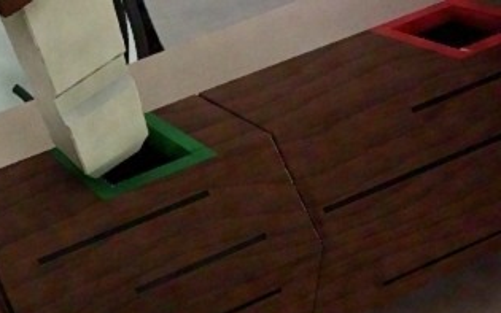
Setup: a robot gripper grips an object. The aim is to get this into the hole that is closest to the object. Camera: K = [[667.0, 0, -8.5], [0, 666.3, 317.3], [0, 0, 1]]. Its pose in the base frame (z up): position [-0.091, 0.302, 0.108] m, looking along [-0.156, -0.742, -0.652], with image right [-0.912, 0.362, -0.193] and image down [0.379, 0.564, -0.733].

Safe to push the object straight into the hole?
Not yet. Swing the object's upper end 10° right and 12° farther from the camera, pivoting on its bottom. Shift the object 4.0 mm right and 2.3 mm farther from the camera. Then guide it straight in.
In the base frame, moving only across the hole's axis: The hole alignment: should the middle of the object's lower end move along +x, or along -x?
-x
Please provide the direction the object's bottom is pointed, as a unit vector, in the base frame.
[-0.25, -0.10, -0.96]
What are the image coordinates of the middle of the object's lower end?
(104, 153)
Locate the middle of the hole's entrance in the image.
(128, 152)
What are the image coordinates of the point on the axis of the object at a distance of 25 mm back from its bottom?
(58, 23)
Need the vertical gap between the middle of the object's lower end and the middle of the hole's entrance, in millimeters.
1.5 mm
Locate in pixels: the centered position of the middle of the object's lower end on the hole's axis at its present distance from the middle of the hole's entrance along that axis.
(127, 144)
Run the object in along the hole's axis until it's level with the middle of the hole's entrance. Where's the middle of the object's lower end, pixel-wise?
(105, 161)
